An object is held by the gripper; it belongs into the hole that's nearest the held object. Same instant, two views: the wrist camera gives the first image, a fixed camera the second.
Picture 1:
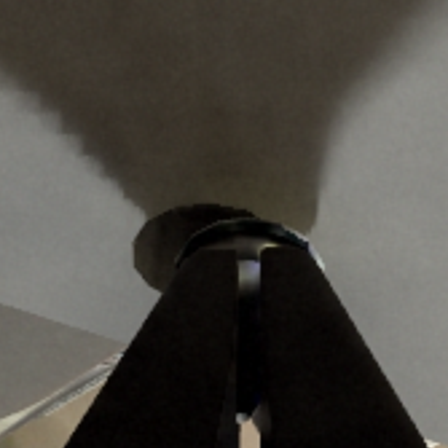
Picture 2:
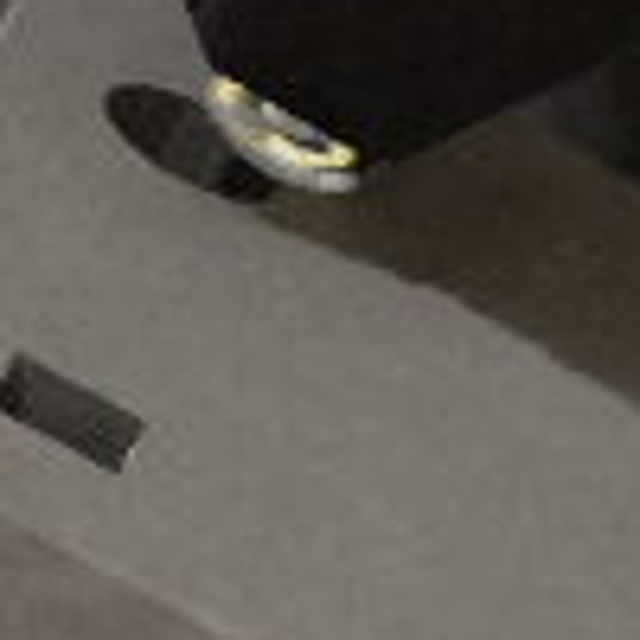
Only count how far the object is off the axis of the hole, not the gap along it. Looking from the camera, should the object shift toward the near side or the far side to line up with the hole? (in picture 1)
Far side
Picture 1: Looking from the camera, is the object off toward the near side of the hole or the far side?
Near side
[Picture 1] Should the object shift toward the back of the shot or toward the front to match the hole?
Toward the back
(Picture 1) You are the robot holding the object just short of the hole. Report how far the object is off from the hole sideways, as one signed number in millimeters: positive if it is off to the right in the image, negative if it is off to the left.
+2.7 mm
